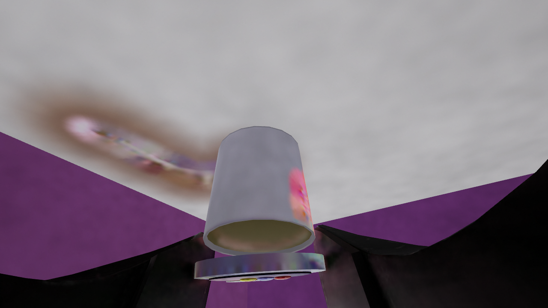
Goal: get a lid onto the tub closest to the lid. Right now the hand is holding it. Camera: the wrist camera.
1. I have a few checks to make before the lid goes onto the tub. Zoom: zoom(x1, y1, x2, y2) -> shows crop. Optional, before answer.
zoom(150, 98, 360, 308)
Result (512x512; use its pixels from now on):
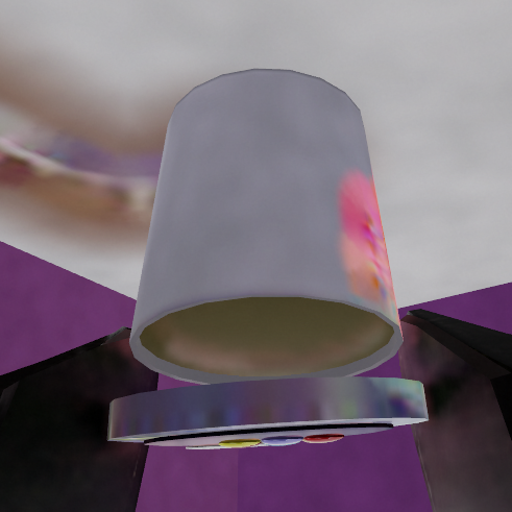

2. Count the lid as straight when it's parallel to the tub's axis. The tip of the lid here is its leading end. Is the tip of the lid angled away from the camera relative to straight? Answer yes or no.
no

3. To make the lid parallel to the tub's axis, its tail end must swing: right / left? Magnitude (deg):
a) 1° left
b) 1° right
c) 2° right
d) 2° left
d

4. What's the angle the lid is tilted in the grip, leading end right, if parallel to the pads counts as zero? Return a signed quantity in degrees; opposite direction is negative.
0
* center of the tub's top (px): (268, 349)
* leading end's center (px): (269, 396)
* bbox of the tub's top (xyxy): [181, 316, 353, 376]
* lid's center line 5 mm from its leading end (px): (270, 432)
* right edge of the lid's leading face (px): (420, 387)
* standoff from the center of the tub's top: 7.4 mm
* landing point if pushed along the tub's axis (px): (268, 349)
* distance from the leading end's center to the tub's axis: 0.1 mm
